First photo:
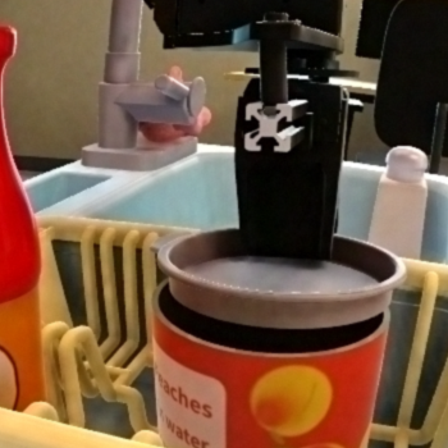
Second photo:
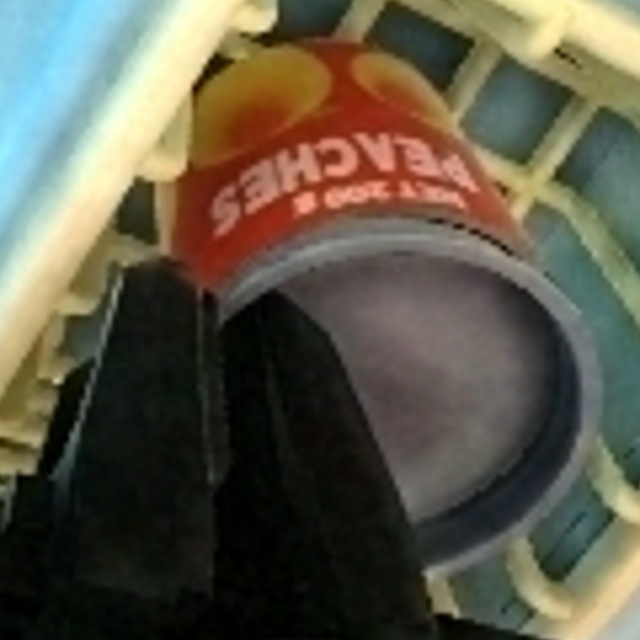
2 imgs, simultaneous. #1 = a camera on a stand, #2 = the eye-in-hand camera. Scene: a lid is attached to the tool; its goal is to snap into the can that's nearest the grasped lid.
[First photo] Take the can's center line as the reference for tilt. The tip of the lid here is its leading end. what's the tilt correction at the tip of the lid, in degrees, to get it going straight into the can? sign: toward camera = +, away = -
-4°
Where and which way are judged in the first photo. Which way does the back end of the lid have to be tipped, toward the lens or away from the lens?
Toward the lens
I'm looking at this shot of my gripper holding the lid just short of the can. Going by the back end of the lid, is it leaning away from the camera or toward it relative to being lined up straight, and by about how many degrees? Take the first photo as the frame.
Away from the camera, 4°
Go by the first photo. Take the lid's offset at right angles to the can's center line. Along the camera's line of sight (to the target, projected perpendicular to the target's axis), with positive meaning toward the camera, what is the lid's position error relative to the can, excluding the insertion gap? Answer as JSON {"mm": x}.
{"mm": -2}
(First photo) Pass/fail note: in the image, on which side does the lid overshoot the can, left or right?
Right
